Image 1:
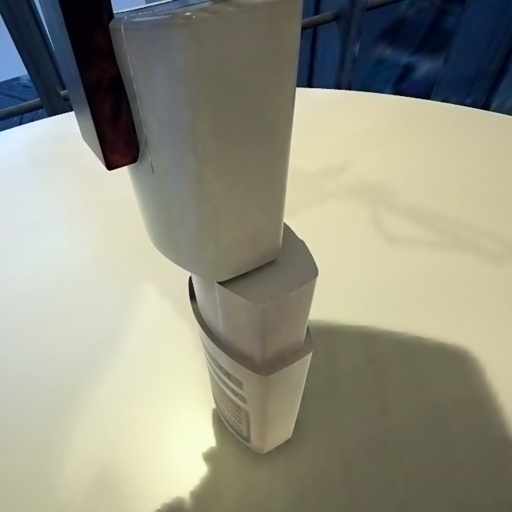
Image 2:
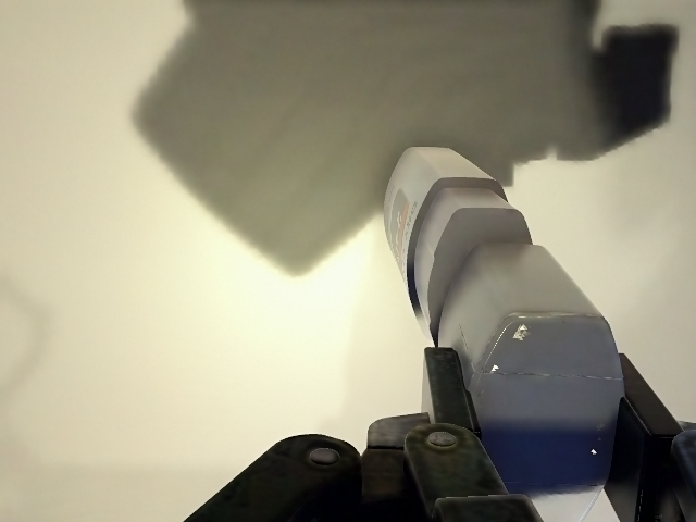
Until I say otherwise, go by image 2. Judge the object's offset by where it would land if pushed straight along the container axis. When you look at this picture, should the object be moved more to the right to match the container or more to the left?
left
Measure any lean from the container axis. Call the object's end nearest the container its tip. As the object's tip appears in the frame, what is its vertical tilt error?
Tip tilted up
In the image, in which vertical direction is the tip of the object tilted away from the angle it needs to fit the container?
Up
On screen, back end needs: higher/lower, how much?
Higher, 3°
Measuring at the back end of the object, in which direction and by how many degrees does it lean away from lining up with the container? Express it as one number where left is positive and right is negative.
+3°
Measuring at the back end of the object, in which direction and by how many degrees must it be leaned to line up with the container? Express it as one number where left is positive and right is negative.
-3°
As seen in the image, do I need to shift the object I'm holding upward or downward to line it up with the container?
upward
